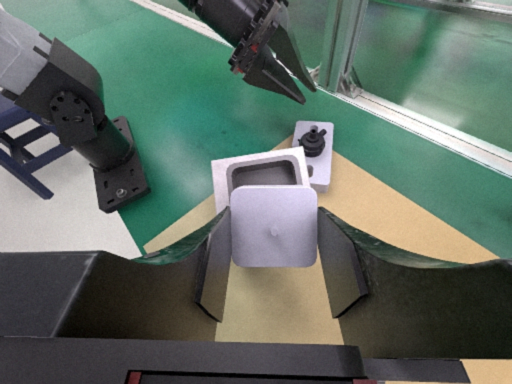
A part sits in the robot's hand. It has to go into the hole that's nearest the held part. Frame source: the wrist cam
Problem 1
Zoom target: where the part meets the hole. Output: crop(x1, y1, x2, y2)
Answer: crop(180, 110, 390, 320)
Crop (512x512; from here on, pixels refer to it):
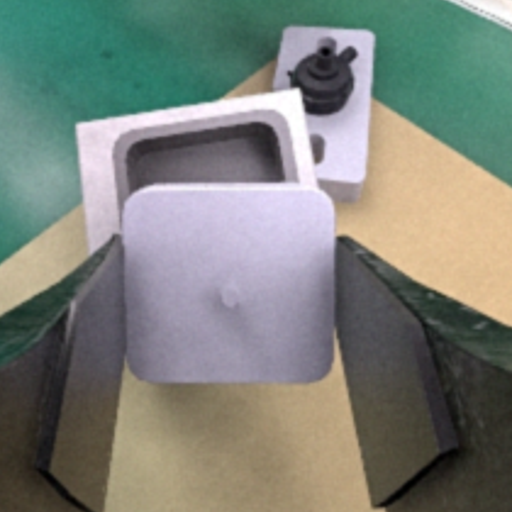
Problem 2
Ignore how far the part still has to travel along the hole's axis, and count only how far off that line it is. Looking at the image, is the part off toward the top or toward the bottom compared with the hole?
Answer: It's off toward the bottom of the image.
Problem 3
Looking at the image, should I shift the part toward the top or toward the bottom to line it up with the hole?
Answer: Shift it toward the top of the image.
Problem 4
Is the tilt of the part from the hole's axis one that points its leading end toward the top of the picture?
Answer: Yes
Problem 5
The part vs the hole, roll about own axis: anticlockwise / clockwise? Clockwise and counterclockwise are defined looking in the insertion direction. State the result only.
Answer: Clockwise
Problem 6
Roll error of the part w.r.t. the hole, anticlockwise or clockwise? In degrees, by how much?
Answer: Clockwise, 7.8°
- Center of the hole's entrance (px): x=208, y=201
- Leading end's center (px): x=225, y=269
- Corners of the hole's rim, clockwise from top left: x=123, y=142, x=274, y=118, x=300, y=264, x=140, y=287
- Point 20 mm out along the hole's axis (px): x=205, y=190
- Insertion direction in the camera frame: [0.09, 0.17, 0.98]
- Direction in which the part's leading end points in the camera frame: [0.04, -0.08, 1.00]
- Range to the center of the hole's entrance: 18.7 cm
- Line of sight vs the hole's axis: 10.1°
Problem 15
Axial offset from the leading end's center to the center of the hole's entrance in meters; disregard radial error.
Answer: Can't tell exactly when looking along the axis: probably 0.018 to 0.038 m. A side view would help.
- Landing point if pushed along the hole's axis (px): x=226, y=272
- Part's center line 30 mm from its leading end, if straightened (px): x=224, y=264
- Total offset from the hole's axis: 0.026 m
